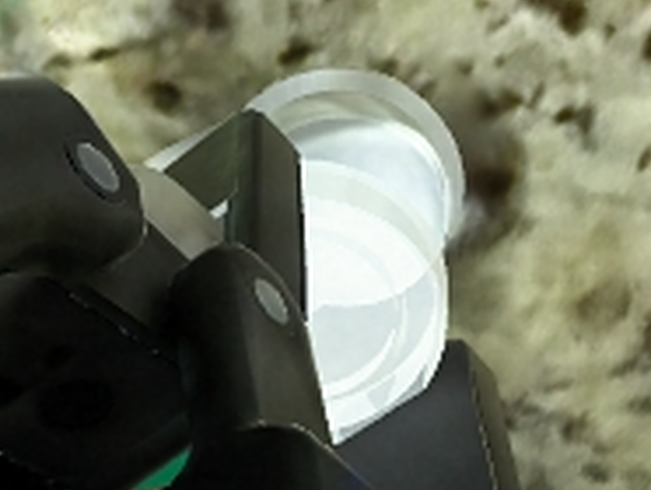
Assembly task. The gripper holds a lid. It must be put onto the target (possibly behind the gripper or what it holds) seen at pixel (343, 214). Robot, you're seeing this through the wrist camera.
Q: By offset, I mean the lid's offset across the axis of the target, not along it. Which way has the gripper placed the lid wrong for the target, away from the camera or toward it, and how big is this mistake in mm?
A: Toward the camera, 2.2 mm.
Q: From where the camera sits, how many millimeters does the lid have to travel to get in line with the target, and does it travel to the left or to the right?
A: 5.8 mm, to the right
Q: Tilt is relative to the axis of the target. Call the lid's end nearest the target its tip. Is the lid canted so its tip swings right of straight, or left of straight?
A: Right
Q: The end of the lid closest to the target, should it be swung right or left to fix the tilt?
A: It should be swung left.
